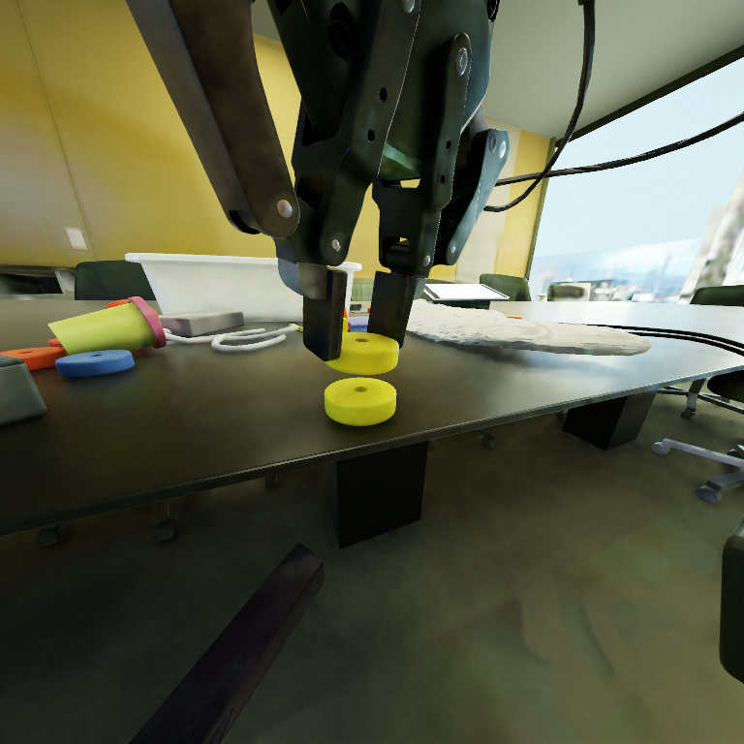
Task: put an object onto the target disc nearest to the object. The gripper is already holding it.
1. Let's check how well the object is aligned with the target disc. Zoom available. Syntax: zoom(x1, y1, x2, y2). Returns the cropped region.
zoom(270, 280, 420, 430)
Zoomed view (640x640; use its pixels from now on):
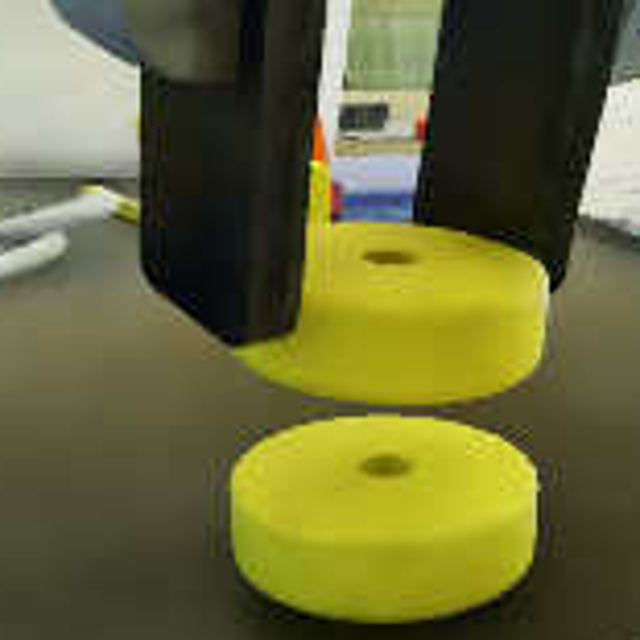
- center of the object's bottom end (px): (385, 347)
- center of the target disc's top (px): (385, 465)
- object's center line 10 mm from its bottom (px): (390, 264)
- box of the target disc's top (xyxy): [231, 413, 537, 533]
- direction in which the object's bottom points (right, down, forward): [-0.07, 0.92, 0.38]
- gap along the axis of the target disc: 13.7 mm
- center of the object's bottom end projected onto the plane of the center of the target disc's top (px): (385, 455)

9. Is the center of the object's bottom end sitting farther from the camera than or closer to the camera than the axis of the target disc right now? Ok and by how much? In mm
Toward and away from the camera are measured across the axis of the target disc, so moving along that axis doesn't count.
farther, 2.9 mm

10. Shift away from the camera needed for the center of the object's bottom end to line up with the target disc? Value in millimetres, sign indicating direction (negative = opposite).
-2.9

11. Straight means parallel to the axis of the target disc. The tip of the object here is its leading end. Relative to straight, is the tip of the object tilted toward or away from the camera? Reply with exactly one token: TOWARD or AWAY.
AWAY

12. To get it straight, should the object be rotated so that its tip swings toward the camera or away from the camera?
Toward the camera

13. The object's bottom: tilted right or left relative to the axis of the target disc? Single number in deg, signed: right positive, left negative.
-3

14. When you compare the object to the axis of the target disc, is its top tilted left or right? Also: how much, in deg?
right, 3°
